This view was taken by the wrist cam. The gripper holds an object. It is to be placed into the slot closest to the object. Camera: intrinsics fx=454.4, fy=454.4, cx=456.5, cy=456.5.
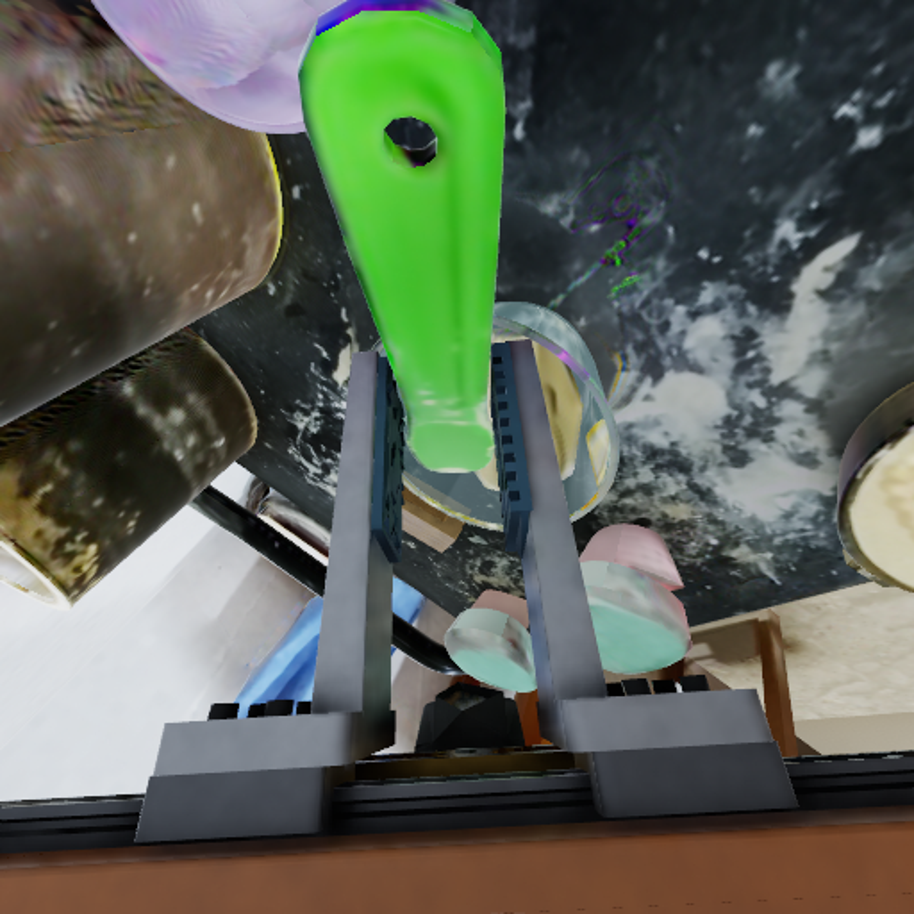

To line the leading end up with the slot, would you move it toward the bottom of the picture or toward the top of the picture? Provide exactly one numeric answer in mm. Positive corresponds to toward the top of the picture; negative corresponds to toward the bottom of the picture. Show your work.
Leading end at x=454, y=469, slot at x=419, y=498
Gap along the axis ≈ 50.2 mm
Pushed straight in, it lands at x=441, y=496
Its miss has a component of 2.5 px toward the top of the picture
Scale that way ≈ 1.95 px/mm
Offset = 2.5 / 1.95 = 1.3 mm
=> -1.3

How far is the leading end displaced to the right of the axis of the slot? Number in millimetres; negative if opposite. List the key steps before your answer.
Leading end at x=454, y=469, slot at x=419, y=498
Gap along the axis ≈ 50.2 mm
Pushed straight in, it lands at x=441, y=496
Its miss has a component of 21.4 px to the right
Scale that way ≈ 1.99 px/mm
Offset = 21.4 / 1.99 = 10.8 mm
=> 10.8

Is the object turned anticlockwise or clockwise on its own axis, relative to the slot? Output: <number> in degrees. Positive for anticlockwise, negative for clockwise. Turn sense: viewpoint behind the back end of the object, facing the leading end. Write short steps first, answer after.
Across its leading end, its midline runs from x=439, y=469 to x=470, y=469
Matched to the slot, that would run from x=441, y=462 to x=468, y=476
So it's rolled about 30° anticlockwise
=> 30

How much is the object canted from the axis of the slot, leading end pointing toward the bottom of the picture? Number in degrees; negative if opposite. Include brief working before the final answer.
Leading end at x=454, y=469
50 mm back along its center line: x=448, y=428
If it were straight, that would be at x=477, y=422
The difference has a component of 5.8 px toward the bottom of the picture
At about 3.15 px/mm, that's 5.8 / 3.15 = 1.8 mm
Its back end leans asin(1.8 / 50) = 2° that way, so its leading end points toward the top of the picture
=> -2

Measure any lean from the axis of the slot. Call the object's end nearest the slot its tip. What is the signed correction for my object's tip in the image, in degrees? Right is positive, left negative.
-10°

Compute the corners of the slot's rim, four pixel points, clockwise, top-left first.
x=395, y=475, x=452, y=508, x=444, y=522, x=386, y=488

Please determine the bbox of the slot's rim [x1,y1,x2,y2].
[386, 475, 452, 522]

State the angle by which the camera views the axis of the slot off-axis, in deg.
13°

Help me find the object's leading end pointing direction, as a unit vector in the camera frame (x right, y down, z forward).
[0.03, 0.27, 0.96]
